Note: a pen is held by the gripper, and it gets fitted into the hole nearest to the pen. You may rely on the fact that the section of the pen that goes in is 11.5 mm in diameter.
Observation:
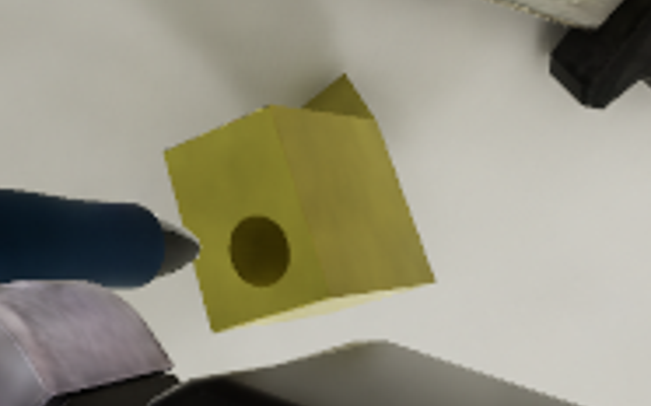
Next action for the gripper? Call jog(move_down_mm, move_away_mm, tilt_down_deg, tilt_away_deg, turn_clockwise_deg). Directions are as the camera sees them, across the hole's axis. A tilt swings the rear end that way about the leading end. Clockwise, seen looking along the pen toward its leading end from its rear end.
jog(1.1, 5.9, 3, 3, 0)
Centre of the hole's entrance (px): (258, 251)
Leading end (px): (190, 248)
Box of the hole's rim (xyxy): [229, 215, 289, 287]
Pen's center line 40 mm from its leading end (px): (15, 240)
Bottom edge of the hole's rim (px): (262, 287)
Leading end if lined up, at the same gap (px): (159, 257)
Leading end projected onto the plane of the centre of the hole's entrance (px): (287, 242)
